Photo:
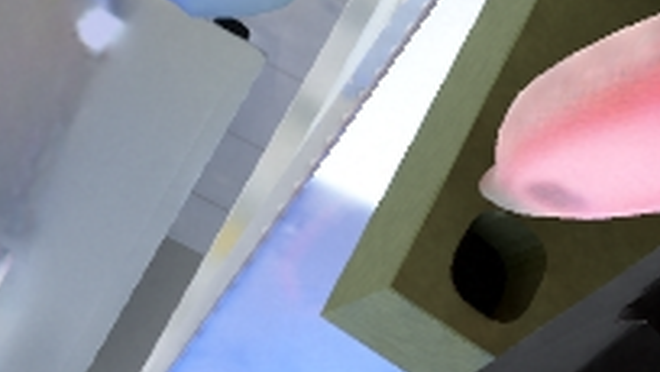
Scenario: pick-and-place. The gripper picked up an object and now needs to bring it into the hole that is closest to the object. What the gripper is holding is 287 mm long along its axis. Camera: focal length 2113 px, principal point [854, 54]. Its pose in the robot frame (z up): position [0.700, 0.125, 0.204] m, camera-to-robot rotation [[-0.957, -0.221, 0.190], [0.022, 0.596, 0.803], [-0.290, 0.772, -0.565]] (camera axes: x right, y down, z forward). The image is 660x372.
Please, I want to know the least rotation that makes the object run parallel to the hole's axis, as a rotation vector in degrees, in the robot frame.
[5, -5, -2]
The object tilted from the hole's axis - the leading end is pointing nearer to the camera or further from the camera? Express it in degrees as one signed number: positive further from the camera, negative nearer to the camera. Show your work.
Leading end at [495, 186]
30 mm back along its center line: [603, 147]
If it were straight, that would be at [622, 129]
The difference has a component of 22.9 px nearer to the camera
At about 6.44 px/mm, that's 22.9 / 6.44 = 3.6 mm
Its back end leans asin(3.6 / 30) = 7° that way, so its leading end points further from the camera
Answer: 7
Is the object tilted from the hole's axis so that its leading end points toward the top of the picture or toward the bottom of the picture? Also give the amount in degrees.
2 deg up
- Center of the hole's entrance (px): [499, 265]
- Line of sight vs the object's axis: 28 deg
